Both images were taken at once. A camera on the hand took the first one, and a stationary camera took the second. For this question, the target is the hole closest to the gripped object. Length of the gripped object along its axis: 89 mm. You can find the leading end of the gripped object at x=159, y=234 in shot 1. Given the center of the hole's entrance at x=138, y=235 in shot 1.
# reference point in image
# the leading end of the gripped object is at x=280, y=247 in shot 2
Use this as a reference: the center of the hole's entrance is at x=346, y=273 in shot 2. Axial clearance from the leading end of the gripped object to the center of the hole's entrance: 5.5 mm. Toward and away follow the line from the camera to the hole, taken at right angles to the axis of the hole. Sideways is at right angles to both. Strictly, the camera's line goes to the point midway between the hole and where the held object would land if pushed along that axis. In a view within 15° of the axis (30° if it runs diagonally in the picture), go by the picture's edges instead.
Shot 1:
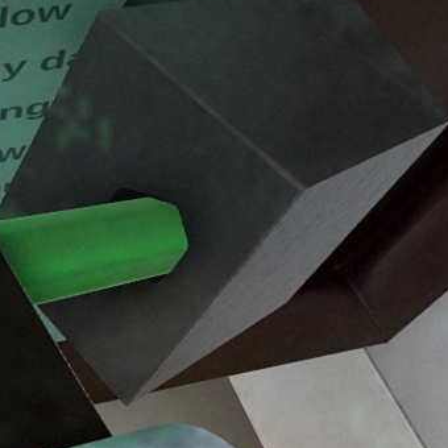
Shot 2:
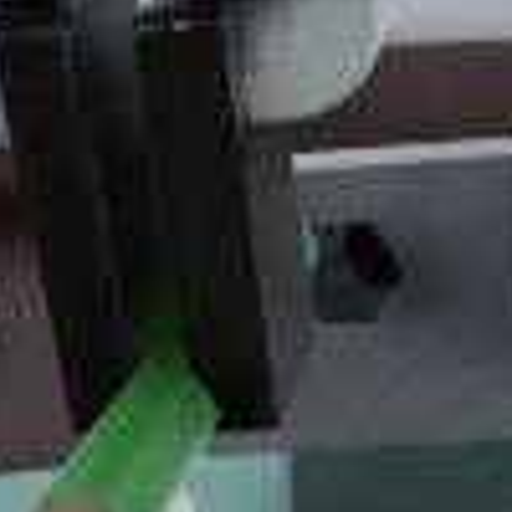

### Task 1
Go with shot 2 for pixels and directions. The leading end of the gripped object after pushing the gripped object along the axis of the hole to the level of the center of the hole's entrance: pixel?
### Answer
x=290, y=242
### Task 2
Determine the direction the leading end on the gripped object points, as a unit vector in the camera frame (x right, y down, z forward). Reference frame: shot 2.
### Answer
[0.13, -0.39, 0.91]
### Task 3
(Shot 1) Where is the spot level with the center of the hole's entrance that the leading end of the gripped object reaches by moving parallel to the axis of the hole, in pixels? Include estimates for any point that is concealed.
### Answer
x=185, y=222
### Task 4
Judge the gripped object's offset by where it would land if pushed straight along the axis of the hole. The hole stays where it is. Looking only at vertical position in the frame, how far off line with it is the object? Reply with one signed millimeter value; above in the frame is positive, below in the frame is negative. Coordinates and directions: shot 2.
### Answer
+3 mm
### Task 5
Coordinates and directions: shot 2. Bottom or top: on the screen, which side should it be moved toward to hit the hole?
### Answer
bottom
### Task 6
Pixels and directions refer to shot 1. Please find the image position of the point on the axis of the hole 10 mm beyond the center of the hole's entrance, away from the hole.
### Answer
x=88, y=256
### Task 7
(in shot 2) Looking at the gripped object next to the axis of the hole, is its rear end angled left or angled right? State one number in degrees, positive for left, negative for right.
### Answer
-1
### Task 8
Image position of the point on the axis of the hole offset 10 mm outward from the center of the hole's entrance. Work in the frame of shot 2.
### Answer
x=329, y=284
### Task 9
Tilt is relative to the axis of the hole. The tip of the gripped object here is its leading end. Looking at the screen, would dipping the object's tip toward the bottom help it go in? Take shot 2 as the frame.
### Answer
Yes
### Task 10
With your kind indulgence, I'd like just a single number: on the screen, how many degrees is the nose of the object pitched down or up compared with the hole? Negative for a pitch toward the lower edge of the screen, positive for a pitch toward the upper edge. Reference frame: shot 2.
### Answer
+10°
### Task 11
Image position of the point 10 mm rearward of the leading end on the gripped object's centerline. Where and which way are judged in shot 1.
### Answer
x=95, y=247
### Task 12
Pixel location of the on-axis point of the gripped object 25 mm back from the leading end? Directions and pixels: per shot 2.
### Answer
x=232, y=317
